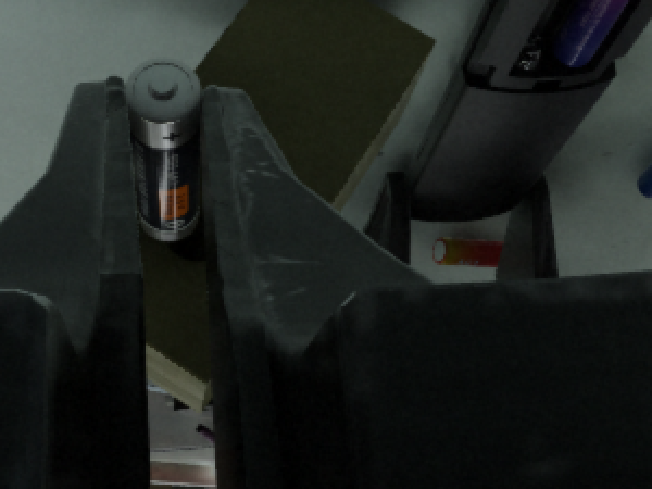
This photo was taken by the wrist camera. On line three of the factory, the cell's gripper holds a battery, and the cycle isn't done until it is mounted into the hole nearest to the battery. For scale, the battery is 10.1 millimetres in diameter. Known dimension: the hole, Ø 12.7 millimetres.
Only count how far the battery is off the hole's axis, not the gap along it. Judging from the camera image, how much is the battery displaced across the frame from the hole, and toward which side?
5.0 mm toward the left
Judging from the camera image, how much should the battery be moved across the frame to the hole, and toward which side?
5.0 mm toward the right
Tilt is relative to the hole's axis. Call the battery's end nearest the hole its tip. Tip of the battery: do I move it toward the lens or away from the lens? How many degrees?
Away from the lens, 5°
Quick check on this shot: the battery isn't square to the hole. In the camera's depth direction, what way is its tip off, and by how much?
Toward the camera, 5°
